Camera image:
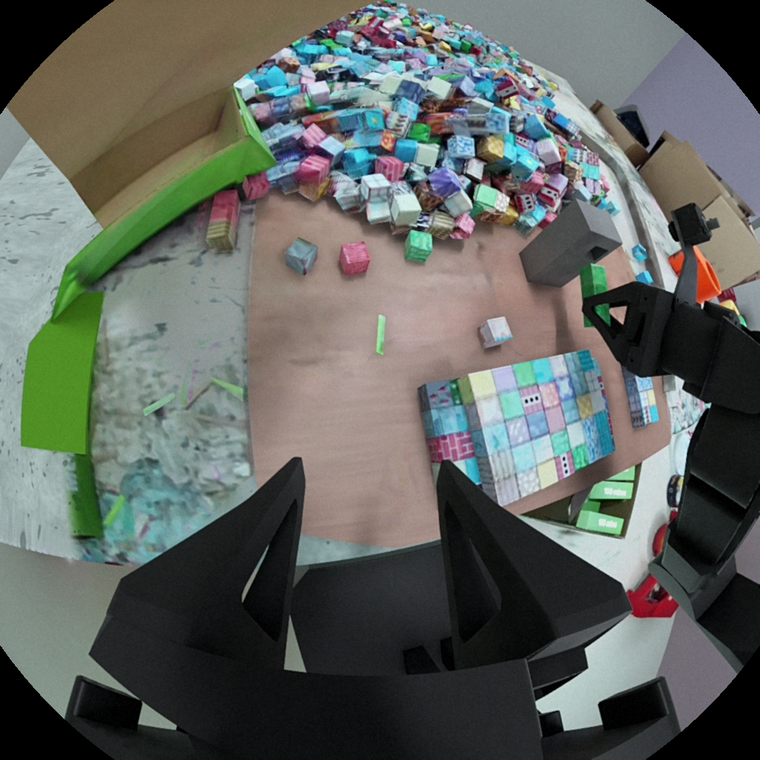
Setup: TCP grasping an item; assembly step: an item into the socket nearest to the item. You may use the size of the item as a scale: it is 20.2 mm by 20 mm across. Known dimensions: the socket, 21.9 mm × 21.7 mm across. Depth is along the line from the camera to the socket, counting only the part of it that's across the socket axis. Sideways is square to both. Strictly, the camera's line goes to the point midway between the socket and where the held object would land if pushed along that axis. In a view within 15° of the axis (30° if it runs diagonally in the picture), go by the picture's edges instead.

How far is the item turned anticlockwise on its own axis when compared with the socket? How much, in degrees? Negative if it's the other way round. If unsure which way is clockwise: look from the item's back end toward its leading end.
7
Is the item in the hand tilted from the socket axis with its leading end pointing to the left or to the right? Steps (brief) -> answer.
Leading end at (591, 267)
30 mm back along its center line: (595, 296)
If it were straight, that would be at (600, 294)
The difference has a component of 6.5 px to the left
At about 0.95 px/mm, that's 6.5 / 0.95 = 6.8 mm
Its back end leans asin(6.8 / 30) = 13° that way, so its leading end points to the right
Answer: right
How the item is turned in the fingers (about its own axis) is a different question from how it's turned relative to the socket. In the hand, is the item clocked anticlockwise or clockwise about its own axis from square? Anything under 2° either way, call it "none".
anticlockwise
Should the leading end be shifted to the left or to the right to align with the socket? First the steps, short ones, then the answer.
Leading end at (591, 267), socket at (595, 253)
Gap along the axis ≈ 10.0 mm
Pushed straight in, it lands at (588, 258)
Its miss has a component of 8.2 px to the left
Scale that way ≈ 0.92 px/mm
Offset = 8.2 / 0.92 = 8.9 mm
Answer: right
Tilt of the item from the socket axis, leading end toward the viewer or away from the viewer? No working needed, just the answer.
toward
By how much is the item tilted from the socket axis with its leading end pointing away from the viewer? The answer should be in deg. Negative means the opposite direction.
-10
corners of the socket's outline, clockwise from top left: (581, 256), (595, 245), (609, 250), (594, 260)
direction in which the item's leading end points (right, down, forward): [-0.04, -1.00, -0.07]
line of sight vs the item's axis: 76°
